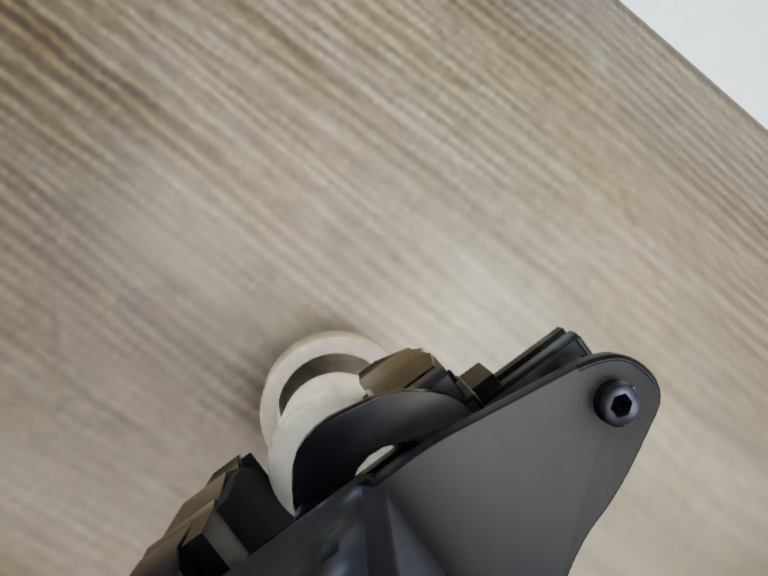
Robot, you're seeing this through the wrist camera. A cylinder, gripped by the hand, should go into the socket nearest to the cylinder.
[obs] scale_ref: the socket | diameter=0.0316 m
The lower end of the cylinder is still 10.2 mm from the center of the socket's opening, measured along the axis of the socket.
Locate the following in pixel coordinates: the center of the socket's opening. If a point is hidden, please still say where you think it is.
x=337, y=412
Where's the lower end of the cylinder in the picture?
x=338, y=428
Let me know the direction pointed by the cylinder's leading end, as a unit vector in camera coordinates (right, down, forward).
[-0.05, -0.04, 1.00]
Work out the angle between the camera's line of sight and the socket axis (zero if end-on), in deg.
14
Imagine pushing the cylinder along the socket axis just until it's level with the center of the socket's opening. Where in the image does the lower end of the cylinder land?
x=336, y=418
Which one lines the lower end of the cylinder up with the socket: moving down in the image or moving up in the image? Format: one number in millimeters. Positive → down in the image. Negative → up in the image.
-1.7
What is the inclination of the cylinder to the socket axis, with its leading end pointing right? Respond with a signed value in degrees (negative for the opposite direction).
4
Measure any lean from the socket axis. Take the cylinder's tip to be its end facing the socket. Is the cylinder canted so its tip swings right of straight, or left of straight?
Right
